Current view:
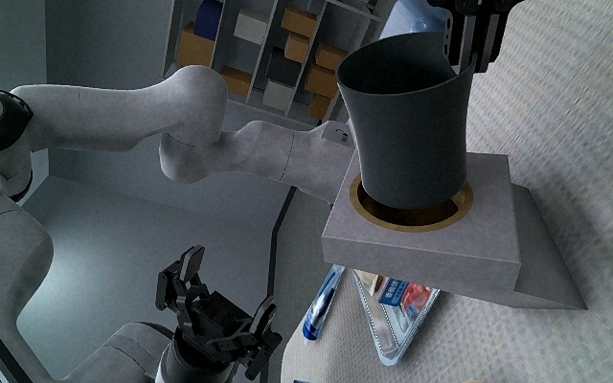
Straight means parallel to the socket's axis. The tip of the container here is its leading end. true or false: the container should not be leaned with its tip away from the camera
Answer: true
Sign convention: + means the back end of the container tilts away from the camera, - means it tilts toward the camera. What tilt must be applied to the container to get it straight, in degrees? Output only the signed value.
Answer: +4
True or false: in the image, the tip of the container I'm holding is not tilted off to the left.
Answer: True
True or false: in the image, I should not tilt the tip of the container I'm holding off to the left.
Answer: False
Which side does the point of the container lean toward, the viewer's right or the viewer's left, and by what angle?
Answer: The viewer's right, 6°
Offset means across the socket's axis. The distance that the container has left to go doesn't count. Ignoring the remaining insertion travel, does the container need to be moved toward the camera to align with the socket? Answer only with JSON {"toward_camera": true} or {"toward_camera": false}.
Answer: {"toward_camera": true}
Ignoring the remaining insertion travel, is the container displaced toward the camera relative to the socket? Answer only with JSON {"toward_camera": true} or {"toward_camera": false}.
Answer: {"toward_camera": false}
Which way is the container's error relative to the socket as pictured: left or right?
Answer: Right
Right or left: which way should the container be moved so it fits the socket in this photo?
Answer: left
